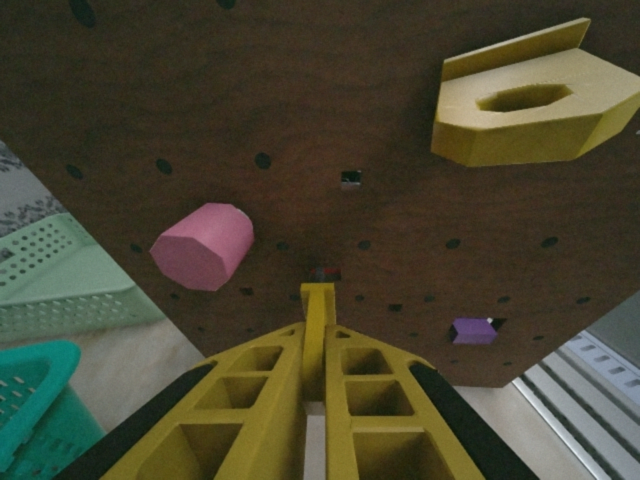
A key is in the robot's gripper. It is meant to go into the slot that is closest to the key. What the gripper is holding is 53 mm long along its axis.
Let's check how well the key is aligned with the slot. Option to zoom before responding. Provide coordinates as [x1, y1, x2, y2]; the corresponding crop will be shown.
[250, 230, 420, 400]
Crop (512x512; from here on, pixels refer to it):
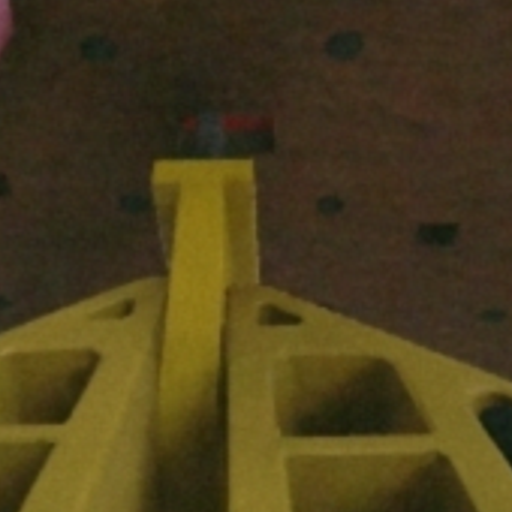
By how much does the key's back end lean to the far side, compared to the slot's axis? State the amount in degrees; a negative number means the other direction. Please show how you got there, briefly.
Leading end at (212, 144)
50 mm back along its center line: (194, 502)
If it were straight, that would be at (184, 508)
The difference has a component of 6.1 px to the near side
At about 3.12 px/mm, that's 6.1 / 3.12 = 2.0 mm
Its back end leans asin(2.0 / 50) = 2° that way, so its leading end points to the far side
Final answer: -2
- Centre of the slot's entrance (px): (225, 134)
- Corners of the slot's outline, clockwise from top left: (173, 117), (275, 117), (275, 151), (178, 151)
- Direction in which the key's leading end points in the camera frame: [0.04, -0.55, 0.83]
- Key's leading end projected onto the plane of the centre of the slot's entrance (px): (214, 128)
